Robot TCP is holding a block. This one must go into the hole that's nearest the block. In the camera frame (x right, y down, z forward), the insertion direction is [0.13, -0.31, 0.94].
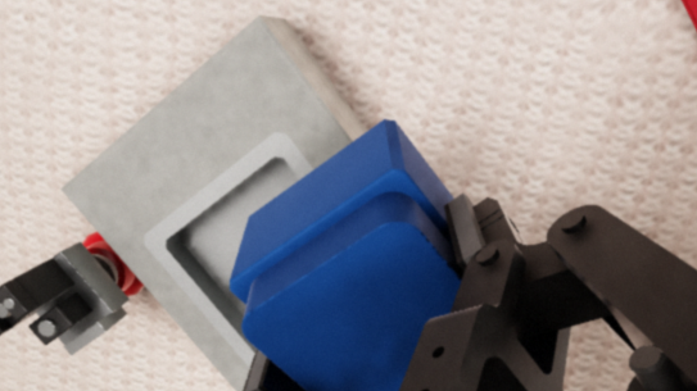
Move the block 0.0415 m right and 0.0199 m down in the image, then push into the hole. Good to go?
No. That move goes the wrong way. Swing the block's back end 10 degrees left and 13 degrees up in the image, pivoting on its leading end. Shift the block 0.0415 m left and 0.0199 m down in the image. Then guide it straight in.
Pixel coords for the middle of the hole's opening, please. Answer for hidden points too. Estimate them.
(271, 265)
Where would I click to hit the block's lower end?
(372, 234)
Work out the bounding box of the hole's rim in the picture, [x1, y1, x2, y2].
[161, 152, 383, 364]
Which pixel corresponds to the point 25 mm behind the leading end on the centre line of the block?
(375, 277)
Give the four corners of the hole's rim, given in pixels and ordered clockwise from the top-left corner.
(161, 243), (279, 152), (383, 288), (264, 364)
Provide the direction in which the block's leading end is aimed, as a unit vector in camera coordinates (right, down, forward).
[-0.05, -0.51, 0.86]
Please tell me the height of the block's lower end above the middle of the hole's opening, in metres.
0.0166
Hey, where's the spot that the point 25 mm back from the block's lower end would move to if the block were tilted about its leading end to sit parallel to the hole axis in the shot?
(360, 260)
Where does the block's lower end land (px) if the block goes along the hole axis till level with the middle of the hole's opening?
(378, 219)
